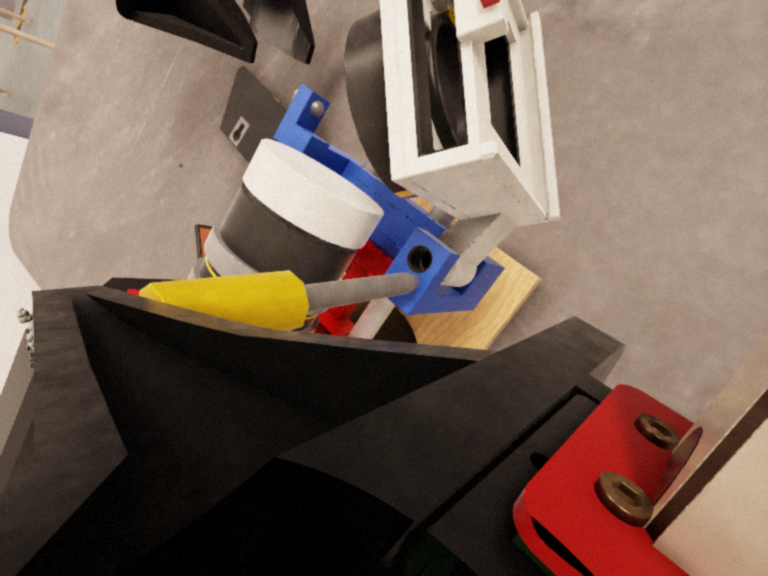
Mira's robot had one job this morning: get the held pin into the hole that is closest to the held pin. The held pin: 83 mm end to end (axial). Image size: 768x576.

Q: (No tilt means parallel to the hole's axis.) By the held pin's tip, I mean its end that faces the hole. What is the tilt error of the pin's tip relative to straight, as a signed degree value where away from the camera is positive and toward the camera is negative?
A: -10.6°

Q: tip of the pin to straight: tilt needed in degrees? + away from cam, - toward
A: +10.6°
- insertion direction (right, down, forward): [0.49, 0.02, 0.87]
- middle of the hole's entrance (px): (419, 259)
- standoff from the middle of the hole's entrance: 1.5 mm
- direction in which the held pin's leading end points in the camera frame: [0.66, -0.10, 0.75]
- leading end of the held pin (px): (415, 281)

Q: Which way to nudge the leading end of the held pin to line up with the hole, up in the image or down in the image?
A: up
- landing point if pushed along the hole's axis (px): (417, 281)

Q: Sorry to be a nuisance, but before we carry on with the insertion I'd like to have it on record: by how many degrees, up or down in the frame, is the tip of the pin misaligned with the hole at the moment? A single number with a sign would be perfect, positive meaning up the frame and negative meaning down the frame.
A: +8.3°

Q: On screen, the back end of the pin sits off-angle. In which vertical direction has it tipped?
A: Down
